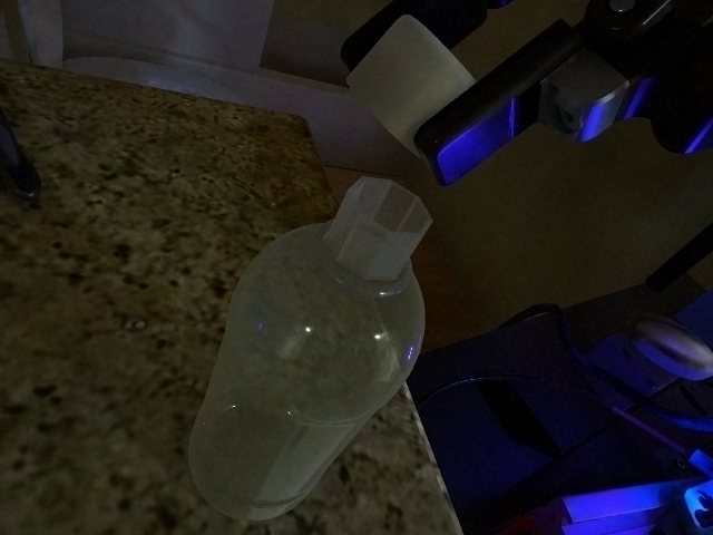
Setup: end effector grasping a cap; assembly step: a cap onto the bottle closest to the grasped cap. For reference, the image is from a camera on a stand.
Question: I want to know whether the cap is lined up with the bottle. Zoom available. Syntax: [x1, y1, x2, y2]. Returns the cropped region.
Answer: [200, 0, 510, 310]
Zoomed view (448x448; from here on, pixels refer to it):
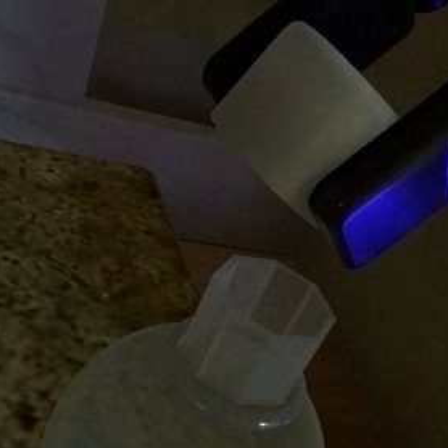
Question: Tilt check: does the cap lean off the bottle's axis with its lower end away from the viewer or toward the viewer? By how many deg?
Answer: 18° toward
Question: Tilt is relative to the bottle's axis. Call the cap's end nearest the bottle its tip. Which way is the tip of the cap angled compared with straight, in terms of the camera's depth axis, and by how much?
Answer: Toward the camera, 18°
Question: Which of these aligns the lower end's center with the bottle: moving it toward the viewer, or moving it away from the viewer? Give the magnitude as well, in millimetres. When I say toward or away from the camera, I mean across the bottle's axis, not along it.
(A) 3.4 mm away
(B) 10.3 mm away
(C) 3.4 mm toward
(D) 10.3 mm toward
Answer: D
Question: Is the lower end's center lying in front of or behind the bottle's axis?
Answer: Behind
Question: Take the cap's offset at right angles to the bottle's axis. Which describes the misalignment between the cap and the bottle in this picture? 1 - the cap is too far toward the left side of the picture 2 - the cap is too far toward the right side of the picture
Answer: 1
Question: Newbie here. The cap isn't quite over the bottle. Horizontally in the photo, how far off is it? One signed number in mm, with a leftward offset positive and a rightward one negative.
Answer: +9.9 mm
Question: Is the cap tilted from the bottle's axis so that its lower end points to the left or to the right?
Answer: Left
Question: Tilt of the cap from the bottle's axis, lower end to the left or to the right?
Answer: Left
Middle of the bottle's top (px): (276, 297)
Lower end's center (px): (272, 175)
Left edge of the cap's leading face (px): (211, 113)
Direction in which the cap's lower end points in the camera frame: [-0.67, 0.64, 0.37]
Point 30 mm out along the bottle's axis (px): (365, 136)
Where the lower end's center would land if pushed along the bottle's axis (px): (240, 243)
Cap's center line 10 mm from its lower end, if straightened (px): (299, 119)
